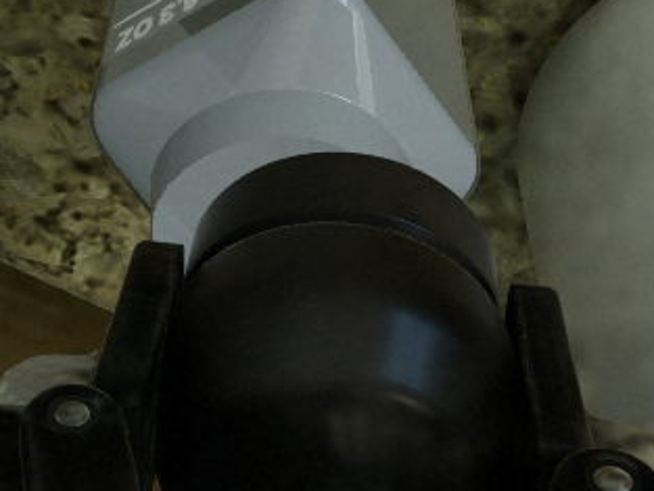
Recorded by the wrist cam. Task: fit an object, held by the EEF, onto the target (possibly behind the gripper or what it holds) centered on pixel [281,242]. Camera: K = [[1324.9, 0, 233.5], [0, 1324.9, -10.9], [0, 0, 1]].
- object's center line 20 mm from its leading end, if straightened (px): (345, 370)
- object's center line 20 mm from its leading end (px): (336, 369)
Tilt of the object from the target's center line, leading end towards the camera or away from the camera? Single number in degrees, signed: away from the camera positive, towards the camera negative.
0
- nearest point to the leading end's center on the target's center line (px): (281, 262)
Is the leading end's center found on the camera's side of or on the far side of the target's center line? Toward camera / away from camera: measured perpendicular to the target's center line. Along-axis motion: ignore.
far side
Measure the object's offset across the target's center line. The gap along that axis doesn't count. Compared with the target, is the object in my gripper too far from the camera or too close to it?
It's too far from the camera.
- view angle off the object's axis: 44 deg
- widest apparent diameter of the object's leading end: 305 px
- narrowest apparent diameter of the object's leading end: 227 px
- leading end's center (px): (341, 270)
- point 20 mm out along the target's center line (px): (280, 339)
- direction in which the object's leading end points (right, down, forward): [0.10, -0.53, 0.84]
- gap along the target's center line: 4.4 mm
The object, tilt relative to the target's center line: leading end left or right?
right
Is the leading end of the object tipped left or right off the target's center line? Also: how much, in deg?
3 deg right
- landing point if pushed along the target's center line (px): (340, 250)
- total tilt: 3 deg
